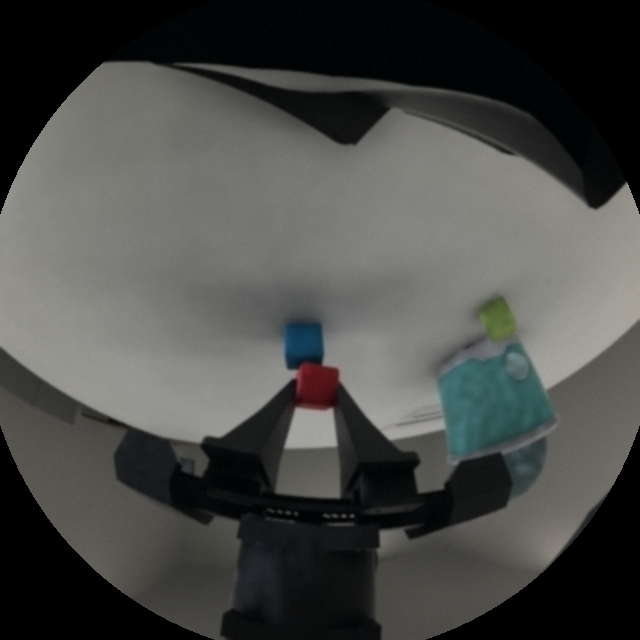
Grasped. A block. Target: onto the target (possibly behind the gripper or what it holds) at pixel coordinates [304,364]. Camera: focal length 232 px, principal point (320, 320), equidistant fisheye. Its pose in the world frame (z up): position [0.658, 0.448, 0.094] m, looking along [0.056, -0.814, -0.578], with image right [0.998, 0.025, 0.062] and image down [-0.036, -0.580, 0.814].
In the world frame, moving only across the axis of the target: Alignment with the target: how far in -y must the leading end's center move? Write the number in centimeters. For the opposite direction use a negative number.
0.0

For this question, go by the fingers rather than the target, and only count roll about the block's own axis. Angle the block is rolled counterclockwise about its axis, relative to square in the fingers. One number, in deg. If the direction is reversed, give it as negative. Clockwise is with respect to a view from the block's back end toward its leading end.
-15

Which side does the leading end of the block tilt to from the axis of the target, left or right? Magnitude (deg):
Right, 7°

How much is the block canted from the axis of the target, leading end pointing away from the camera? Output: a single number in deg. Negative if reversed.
-5

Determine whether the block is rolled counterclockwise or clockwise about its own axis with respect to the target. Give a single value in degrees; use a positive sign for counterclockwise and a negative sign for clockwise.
-13

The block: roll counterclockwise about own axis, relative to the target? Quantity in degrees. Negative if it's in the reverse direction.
-13

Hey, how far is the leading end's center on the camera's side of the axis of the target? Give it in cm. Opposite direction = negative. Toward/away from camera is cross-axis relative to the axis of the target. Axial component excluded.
0.0

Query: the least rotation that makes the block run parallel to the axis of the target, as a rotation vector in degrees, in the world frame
[-5, 7, 0]

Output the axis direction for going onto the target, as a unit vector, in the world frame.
[0.00, 0.00, -1.00]

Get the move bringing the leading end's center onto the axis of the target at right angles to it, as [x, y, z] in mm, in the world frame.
[-8.3, 0.2, 0.0]

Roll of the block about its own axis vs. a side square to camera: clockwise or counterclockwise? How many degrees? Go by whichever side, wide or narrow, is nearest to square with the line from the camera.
Clockwise, 14°

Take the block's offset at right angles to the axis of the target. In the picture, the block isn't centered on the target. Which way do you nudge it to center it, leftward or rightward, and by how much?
Leftward, 8 mm

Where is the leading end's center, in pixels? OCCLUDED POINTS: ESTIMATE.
(316, 369)

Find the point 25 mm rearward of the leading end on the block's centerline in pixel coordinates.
(314, 405)

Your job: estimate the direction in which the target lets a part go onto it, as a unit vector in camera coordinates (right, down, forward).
[-0.06, -0.81, 0.58]

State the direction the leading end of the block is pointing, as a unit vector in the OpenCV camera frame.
[0.07, -0.86, 0.50]

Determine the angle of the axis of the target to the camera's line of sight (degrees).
65°

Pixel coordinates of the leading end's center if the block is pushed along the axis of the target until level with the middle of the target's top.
(316, 363)

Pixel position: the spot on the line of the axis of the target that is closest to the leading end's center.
(304, 370)
